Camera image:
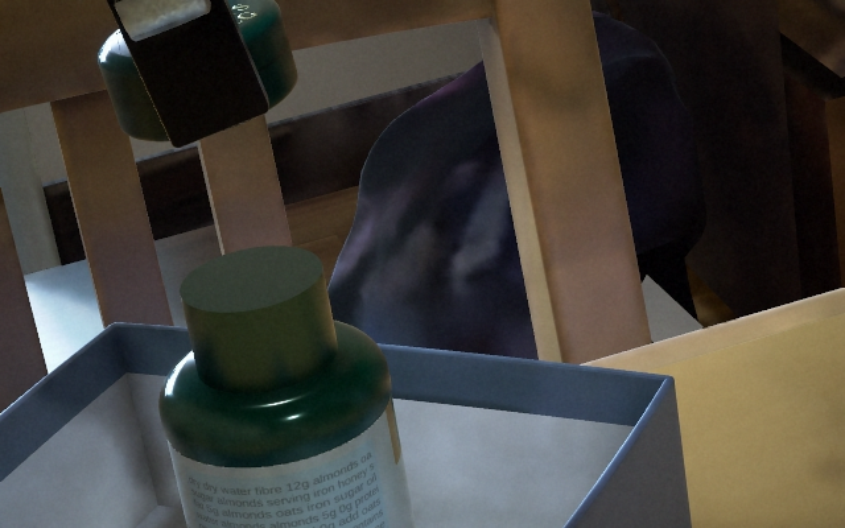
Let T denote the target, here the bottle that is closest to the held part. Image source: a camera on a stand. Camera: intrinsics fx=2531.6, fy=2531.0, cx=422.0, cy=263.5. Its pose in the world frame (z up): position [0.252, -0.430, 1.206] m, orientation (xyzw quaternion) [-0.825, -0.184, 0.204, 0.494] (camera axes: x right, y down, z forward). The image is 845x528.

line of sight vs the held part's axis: 70°
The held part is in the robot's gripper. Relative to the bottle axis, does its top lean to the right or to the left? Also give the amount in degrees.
left, 5°
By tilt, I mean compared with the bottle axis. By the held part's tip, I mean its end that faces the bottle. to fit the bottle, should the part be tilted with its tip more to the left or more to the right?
left
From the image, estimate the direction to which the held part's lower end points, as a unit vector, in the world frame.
[0.08, 0.04, -1.00]
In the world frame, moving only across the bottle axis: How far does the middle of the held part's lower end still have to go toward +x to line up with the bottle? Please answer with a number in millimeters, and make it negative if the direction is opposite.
+11.7
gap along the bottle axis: 34.7 mm
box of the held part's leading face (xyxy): [121, 62, 299, 143]
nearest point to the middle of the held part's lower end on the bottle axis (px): (220, 129)
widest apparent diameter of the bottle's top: 146 px
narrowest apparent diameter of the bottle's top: 62 px
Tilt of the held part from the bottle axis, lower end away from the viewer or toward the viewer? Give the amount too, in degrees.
toward, 1°
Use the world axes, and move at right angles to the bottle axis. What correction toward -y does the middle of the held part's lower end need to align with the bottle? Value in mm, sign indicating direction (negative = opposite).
+12.6
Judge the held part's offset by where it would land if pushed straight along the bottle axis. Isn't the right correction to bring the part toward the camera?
Yes
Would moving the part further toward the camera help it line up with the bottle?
Yes
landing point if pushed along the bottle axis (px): (239, 246)
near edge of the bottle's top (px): (257, 309)
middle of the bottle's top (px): (251, 278)
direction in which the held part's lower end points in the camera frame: [0.24, 0.88, 0.42]
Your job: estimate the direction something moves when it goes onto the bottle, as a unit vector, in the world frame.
[0.00, 0.00, -1.00]
